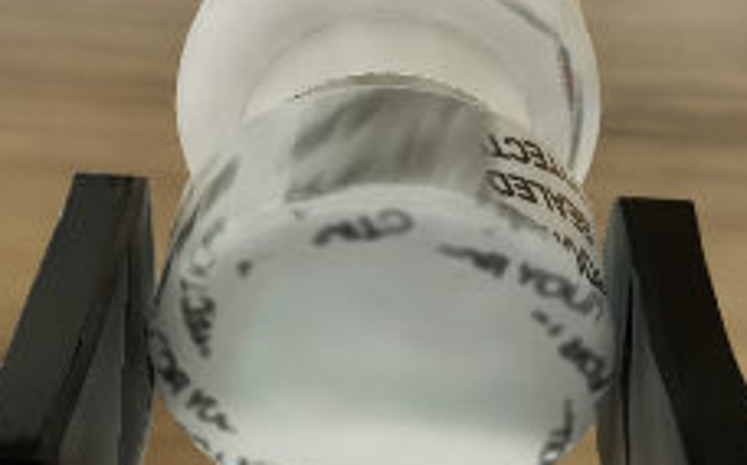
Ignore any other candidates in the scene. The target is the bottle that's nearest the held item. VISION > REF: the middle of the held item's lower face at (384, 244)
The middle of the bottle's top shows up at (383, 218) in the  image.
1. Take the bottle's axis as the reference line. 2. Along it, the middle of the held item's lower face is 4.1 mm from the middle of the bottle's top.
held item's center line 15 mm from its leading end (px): (379, 362)
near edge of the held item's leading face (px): (391, 73)
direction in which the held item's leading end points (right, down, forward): [0.02, -0.59, 0.80]
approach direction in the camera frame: [0.01, -0.46, 0.89]
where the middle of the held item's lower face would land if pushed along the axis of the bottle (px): (385, 221)
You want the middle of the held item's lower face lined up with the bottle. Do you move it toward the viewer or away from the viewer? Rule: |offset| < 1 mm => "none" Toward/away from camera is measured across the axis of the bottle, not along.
none
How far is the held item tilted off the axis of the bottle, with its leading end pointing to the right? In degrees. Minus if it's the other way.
0
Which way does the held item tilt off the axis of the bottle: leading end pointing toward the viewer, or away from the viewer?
toward
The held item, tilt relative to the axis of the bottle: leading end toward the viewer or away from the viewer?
toward
